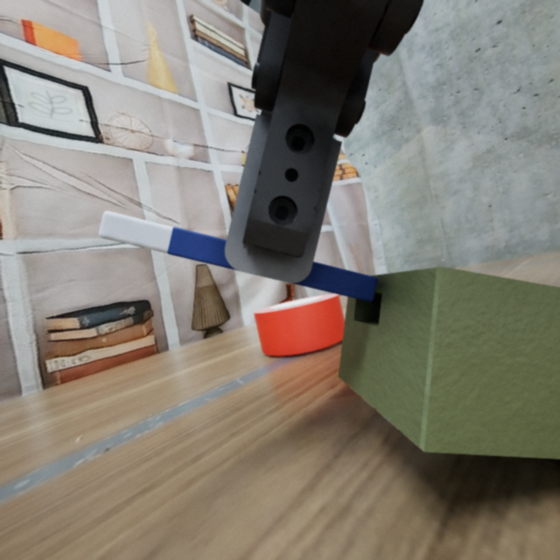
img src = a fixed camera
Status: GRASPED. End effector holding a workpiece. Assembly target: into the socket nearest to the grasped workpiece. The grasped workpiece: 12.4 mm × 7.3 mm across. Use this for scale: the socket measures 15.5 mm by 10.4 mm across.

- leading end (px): (366, 288)
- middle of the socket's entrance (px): (366, 306)
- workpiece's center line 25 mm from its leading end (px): (289, 270)
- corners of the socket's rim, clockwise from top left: (357, 289), (382, 289), (378, 326), (353, 320)
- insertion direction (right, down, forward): [0.98, 0.15, 0.14]
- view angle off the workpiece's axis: 63 degrees
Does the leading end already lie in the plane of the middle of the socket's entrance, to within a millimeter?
yes
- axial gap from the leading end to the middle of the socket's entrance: 0.8 mm
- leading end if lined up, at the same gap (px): (364, 305)
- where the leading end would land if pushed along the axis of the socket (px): (368, 289)
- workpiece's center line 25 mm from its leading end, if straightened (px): (288, 276)
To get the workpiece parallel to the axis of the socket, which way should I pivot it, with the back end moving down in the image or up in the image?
down
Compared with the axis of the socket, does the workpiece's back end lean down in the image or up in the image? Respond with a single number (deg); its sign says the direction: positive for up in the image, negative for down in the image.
+5
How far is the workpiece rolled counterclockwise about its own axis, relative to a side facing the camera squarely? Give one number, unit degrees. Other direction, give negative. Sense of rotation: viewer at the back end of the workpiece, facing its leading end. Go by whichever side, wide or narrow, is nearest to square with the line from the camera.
+2
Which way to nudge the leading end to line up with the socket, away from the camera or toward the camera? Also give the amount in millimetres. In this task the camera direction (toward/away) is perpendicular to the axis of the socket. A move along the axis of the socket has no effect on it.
toward, 0.3 mm
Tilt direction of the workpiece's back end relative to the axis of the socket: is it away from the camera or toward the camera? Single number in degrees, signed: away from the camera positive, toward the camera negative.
+1
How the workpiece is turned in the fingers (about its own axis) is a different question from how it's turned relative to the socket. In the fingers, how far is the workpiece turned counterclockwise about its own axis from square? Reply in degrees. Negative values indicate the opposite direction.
-1
